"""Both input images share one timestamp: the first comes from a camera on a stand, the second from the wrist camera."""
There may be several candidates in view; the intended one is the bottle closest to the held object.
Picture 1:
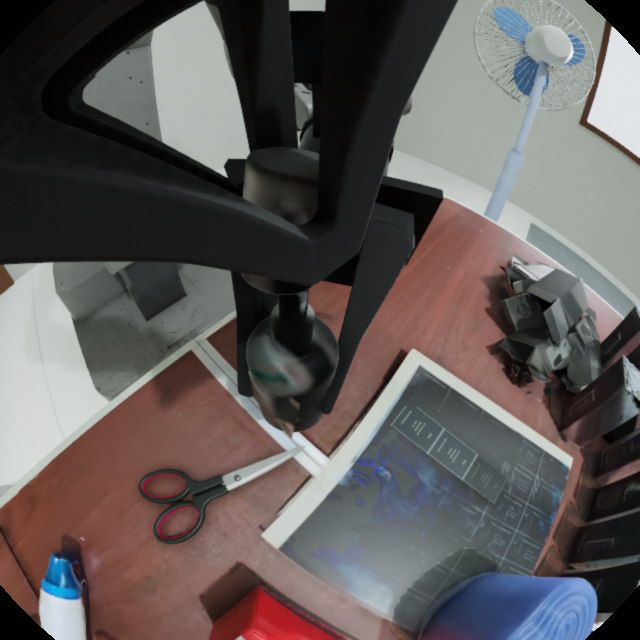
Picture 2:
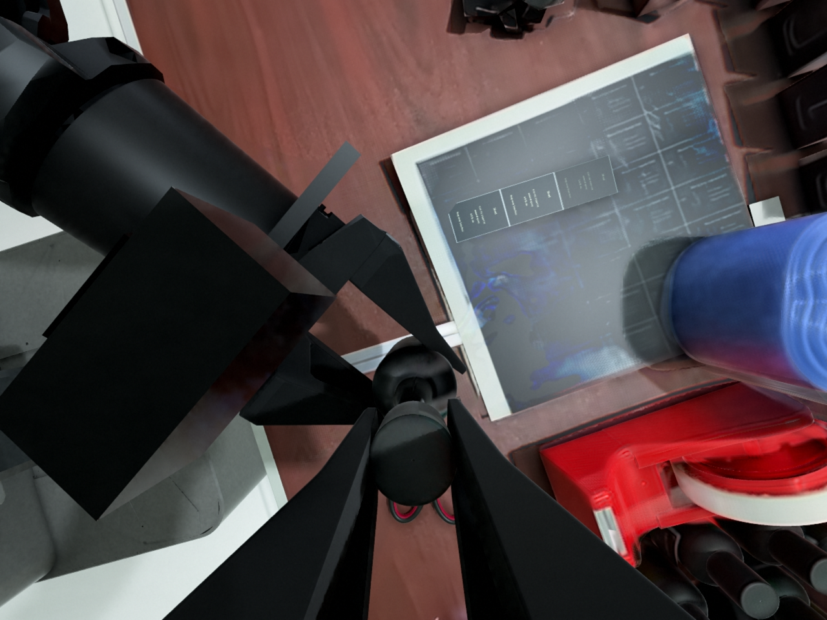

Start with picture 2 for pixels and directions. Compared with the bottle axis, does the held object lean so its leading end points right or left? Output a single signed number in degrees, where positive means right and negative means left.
-1

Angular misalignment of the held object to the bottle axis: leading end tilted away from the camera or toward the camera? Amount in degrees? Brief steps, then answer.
If it were straight, the held object would be seen about 20° from end-on
It's seen about 11° from end-on
Its rear end leans 20 - 11 = 9° toward the camera, so its leading end points away from the camera
Answer: Away, 9°

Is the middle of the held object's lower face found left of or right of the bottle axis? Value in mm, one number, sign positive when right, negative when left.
2.1

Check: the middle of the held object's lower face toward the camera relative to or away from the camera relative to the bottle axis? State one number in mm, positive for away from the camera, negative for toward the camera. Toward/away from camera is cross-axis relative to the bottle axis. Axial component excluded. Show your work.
Picture 2: leading end at (413, 435), bottle at (411, 410)
Picture 1: leading end at (279, 267), bottle at (293, 288)
Let g be the gap along the axis, d the offset away from picture 2's camera, and s the offset to the right in picture 2
s ≈ 2.1 mm
In picture 2 it looks 7.1 mm out along the axis: 0.28 g + 0.96 d - 0.03 s = 7.1
In picture 1 it looks 5.2 mm out along the axis: 0.72 g - 0.21 d - 0.66 s = 5.2
Solving: g = 10.4 mm, d = 4.4 mm
Answer: 4.4
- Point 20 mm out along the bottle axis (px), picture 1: (293, 229)
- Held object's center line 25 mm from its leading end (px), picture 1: (295, 174)
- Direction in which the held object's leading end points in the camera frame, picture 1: [-0.21, 0.65, 0.73]
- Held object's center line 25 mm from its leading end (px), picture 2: (412, 456)
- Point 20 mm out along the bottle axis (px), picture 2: (407, 430)
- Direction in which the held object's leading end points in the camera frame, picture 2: [0.01, 0.12, 0.99]
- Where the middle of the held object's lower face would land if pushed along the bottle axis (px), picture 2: (415, 424)
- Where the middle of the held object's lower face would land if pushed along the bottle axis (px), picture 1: (280, 296)
